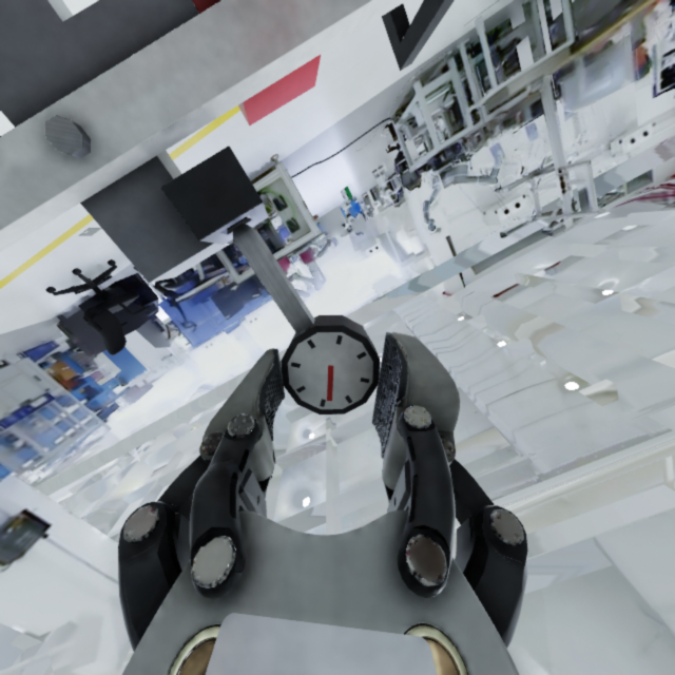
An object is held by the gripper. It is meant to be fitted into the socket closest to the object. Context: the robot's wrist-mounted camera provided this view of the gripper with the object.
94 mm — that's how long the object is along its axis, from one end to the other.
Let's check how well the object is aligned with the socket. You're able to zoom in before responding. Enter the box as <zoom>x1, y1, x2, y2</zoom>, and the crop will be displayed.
<zoom>190, 180, 300, 290</zoom>
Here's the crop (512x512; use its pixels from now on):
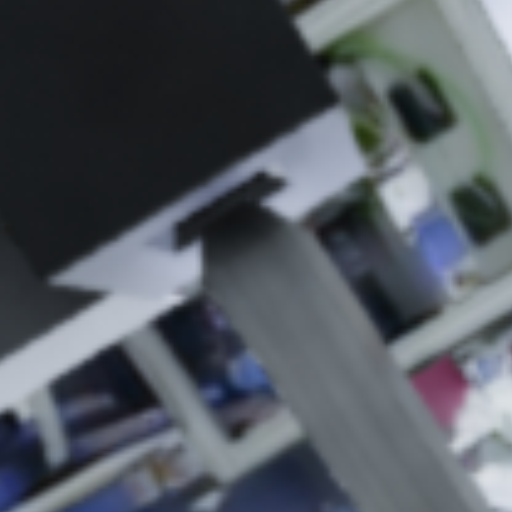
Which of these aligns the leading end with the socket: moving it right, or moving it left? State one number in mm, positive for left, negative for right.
0
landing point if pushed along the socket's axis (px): (222, 202)
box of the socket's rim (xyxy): [149, 166, 288, 251]
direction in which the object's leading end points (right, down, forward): [-0.52, -0.81, -0.26]
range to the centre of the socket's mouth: 12.6 cm
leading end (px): (232, 216)
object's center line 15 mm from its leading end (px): (333, 368)
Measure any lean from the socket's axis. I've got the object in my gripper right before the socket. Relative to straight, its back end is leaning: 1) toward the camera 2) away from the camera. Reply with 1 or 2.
1
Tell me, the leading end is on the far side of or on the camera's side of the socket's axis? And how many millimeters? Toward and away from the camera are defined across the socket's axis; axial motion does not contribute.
Can't tell exactly from this view: probably between 6 mm to the camera's side and 5 mm to the far side. I'd look again from closer, or from another side.
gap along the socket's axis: 1 mm
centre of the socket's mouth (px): (222, 211)
